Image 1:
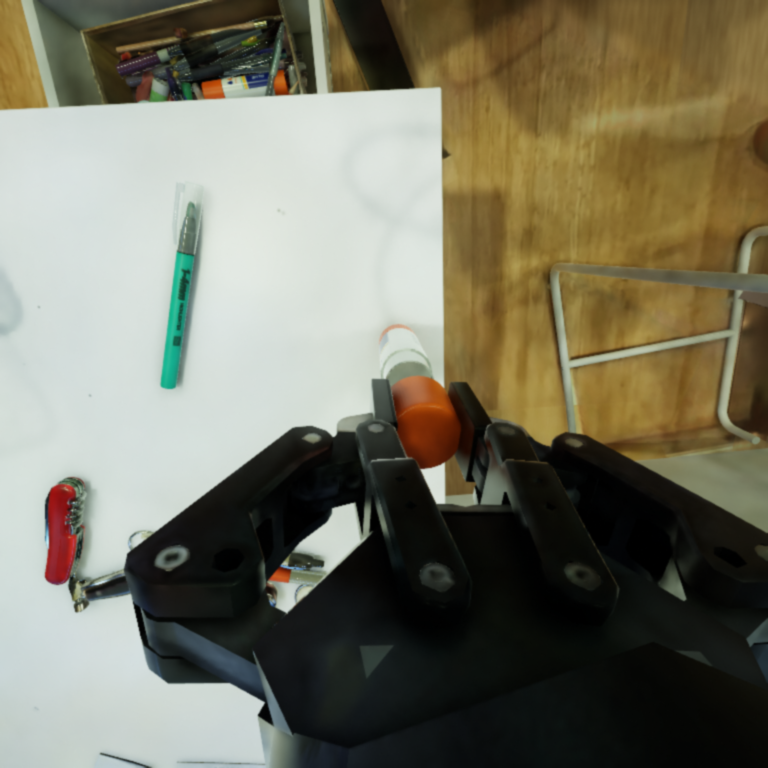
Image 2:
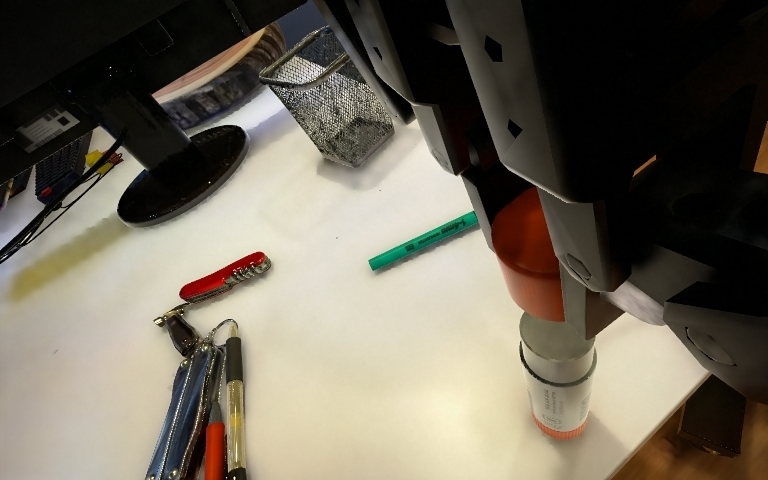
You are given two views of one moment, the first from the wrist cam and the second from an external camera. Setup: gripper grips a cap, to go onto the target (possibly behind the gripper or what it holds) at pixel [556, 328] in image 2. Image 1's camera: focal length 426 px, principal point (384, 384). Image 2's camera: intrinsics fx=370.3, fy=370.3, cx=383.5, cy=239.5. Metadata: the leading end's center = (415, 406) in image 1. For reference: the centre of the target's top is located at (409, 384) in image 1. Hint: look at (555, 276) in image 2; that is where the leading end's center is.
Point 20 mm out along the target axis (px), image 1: (413, 398)
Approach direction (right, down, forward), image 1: [-0.03, -0.30, 0.95]
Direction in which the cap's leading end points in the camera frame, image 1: [-0.06, -0.40, 0.92]
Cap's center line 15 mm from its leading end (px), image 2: (552, 248)
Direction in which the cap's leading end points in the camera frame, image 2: [0.41, 0.54, 0.74]
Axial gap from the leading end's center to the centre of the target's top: 31.9 mm
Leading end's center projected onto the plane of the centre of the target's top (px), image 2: (556, 327)
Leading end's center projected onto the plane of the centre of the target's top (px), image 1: (409, 383)
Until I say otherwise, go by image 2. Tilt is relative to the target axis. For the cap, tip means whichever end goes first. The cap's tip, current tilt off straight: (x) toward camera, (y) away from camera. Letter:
y
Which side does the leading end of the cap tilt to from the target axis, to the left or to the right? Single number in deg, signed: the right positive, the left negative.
3
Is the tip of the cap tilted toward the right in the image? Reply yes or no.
yes
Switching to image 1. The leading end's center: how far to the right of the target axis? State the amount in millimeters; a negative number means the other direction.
0.0
